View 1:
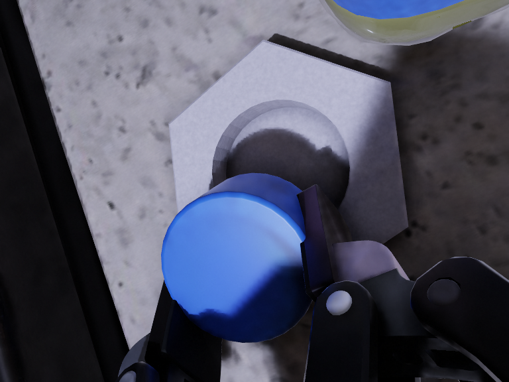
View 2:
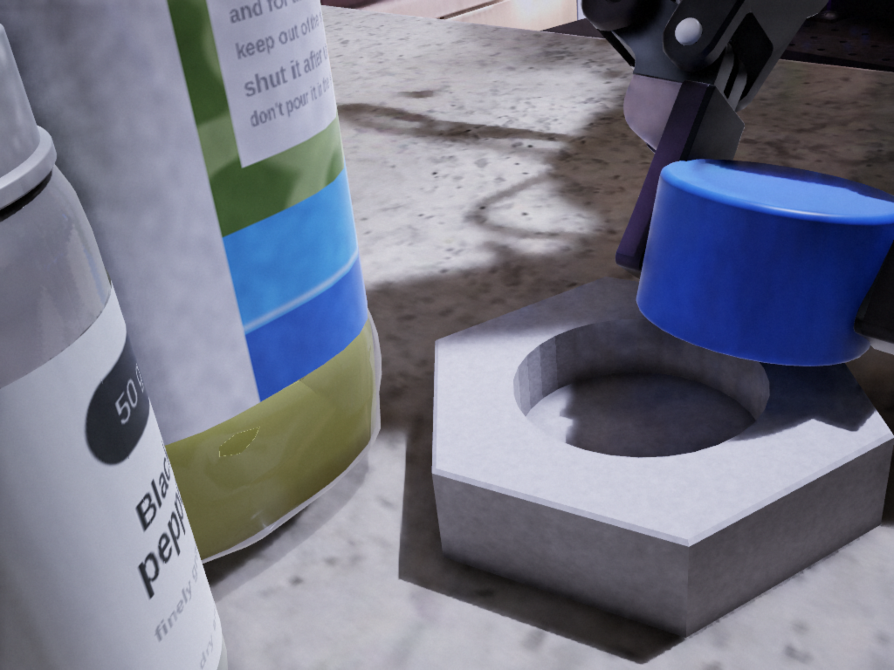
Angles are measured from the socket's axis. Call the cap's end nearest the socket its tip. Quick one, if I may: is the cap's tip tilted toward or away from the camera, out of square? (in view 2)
Toward
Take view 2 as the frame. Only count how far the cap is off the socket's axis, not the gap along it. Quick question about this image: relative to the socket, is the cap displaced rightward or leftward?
It's displaced rightward.
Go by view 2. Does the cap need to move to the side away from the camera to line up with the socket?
No
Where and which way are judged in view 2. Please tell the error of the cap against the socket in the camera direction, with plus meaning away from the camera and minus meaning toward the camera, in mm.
+9.7 mm
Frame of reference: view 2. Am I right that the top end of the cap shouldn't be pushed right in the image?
Yes
